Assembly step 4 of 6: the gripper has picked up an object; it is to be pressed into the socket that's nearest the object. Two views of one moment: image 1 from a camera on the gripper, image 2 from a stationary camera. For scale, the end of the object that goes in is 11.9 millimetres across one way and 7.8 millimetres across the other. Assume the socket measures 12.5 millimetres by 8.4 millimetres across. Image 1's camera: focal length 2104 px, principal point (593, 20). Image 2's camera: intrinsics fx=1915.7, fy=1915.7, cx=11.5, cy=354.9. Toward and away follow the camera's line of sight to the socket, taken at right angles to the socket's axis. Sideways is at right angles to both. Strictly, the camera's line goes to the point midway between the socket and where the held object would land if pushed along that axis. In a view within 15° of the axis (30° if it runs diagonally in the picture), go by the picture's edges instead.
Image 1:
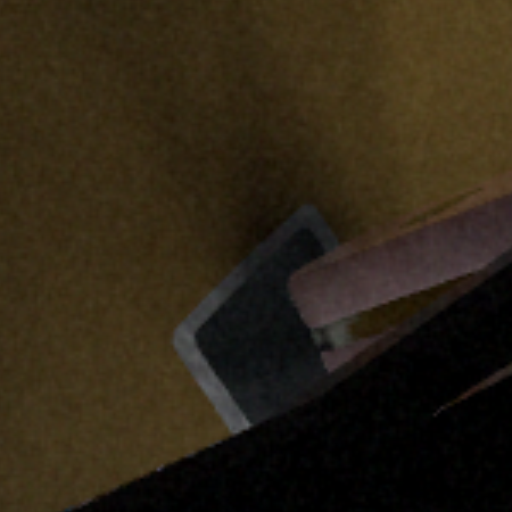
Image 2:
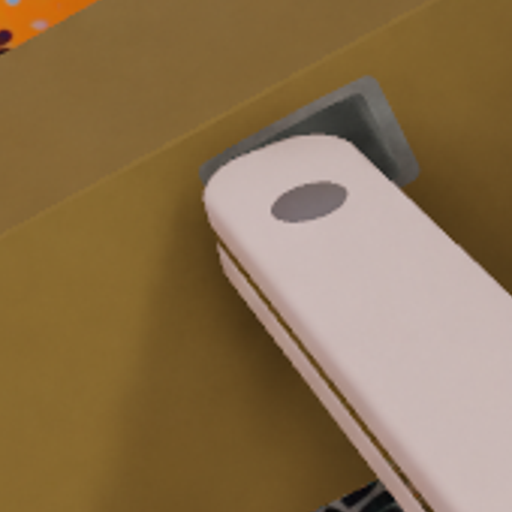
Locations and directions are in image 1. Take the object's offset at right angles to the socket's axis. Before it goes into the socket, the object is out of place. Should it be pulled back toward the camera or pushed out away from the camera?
Pulled back

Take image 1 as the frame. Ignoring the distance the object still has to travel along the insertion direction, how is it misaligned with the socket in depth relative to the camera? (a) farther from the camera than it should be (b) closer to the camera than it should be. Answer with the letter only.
a

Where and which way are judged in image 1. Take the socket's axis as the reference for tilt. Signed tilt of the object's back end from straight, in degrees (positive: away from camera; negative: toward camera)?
-8°

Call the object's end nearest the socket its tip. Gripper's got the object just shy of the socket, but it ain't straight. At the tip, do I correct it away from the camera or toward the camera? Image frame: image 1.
Toward

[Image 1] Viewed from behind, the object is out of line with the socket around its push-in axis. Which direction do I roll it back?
Counterclockwise

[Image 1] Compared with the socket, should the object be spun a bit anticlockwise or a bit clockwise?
anticlockwise

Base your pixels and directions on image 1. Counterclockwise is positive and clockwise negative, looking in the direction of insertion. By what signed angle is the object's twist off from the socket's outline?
-12°
